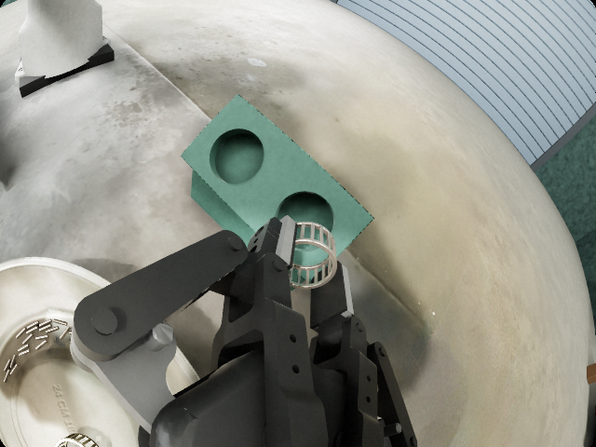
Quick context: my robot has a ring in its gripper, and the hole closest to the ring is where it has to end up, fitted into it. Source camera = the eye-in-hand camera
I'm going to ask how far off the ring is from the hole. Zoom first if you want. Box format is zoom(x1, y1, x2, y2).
zoom(240, 180, 400, 340)
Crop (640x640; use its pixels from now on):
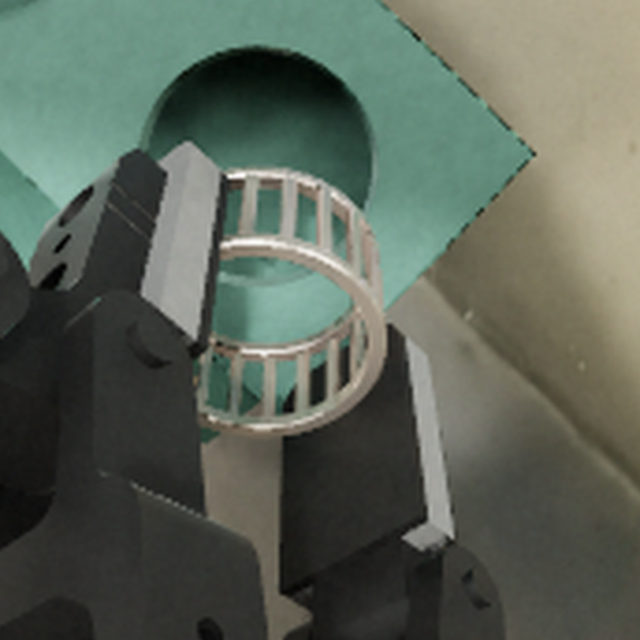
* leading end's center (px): (262, 266)
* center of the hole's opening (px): (257, 167)
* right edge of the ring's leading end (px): (380, 268)
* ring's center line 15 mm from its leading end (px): (257, 333)
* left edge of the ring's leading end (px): (146, 263)
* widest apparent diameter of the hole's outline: 242 px
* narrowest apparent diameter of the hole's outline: 239 px
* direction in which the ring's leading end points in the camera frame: [0.07, -0.51, 0.85]

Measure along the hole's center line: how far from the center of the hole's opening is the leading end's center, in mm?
Unclear when looking along the axis: roughly 14 to 31 mm. A side view would help.
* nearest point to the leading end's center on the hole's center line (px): (254, 170)
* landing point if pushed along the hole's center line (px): (265, 252)

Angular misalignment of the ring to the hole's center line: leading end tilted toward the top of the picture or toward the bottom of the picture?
up

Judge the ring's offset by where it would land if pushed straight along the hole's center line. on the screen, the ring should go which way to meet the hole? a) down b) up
b

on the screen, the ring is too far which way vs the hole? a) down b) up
a
